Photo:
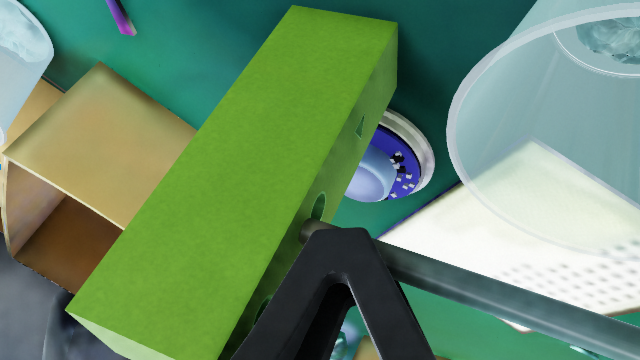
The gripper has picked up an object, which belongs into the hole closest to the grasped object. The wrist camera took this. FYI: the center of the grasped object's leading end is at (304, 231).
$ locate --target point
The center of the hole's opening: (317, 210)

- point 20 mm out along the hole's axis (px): (381, 230)
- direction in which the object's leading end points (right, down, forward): [-0.87, -0.26, 0.42]
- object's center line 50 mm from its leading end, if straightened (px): (486, 289)
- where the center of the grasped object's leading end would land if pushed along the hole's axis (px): (300, 229)

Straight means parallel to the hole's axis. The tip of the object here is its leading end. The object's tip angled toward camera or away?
away

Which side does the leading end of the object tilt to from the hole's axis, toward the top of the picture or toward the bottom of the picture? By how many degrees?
up, 1.1°

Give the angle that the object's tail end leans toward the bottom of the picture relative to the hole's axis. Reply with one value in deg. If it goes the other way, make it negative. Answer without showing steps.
+1.1

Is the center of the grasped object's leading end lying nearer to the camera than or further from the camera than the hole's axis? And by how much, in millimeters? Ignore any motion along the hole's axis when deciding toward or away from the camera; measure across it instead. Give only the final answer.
nearer, 10 mm
